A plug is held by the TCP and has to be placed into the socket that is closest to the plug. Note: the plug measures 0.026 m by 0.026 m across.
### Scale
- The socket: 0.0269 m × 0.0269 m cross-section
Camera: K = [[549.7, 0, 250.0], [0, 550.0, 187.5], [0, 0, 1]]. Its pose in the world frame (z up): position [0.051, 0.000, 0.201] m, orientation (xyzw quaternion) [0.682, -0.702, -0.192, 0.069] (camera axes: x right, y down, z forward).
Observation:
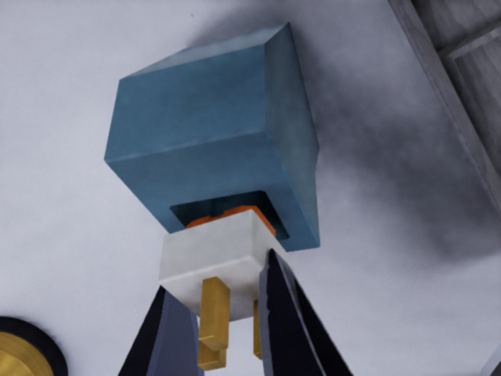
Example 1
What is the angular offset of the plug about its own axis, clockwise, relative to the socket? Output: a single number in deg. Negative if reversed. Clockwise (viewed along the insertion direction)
-8
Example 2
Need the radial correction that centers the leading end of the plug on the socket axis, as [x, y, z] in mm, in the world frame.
[-2.8, 0.3, -1.9]
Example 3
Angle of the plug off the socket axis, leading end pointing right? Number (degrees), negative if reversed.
0
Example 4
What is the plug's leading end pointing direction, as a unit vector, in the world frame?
[0.47, 0.11, -0.88]
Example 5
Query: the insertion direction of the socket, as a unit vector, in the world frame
[0.57, 0.10, -0.82]
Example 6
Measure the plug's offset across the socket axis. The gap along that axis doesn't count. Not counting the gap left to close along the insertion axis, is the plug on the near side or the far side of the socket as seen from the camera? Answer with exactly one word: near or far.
near
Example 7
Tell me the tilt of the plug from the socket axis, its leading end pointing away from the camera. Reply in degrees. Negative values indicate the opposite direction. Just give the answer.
6
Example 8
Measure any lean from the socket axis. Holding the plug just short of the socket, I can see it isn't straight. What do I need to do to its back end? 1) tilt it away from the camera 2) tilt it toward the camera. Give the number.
1
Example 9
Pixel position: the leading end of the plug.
(230, 228)
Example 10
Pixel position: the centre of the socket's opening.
(232, 223)
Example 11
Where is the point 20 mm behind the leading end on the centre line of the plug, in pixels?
(228, 293)
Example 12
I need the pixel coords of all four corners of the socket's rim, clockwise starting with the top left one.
(167, 206), (264, 189), (290, 238), (205, 251)
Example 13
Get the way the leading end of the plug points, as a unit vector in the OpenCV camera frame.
[0.01, -0.76, 0.65]
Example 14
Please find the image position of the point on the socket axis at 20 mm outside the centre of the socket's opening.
(230, 289)
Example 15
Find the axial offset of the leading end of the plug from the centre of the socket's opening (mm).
3.5
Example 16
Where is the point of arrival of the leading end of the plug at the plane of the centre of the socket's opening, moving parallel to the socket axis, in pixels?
(231, 216)
